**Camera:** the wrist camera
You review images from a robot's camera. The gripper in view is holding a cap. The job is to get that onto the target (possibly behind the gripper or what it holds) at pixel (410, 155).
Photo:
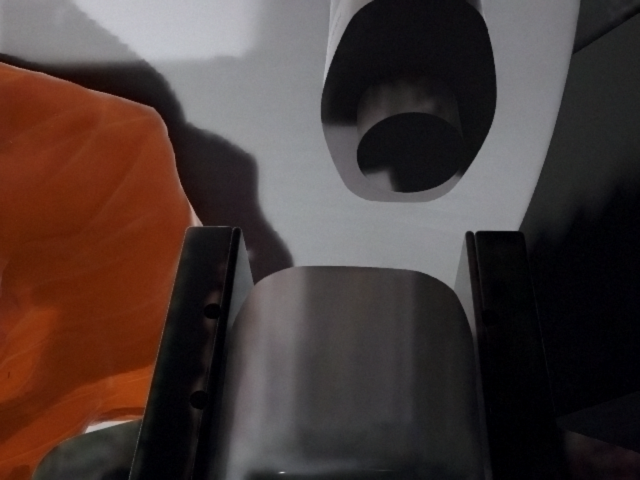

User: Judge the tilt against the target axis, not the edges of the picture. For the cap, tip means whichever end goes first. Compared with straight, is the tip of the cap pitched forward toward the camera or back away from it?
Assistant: The tip is pitched forward toward the camera.

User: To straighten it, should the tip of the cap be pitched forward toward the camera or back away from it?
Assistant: The tip should be pitched back away from the camera.

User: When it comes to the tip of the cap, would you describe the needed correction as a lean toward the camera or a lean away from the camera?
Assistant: Away

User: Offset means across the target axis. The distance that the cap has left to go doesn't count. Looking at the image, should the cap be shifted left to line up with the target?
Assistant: No

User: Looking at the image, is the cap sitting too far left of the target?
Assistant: Yes

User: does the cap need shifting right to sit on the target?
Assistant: yes
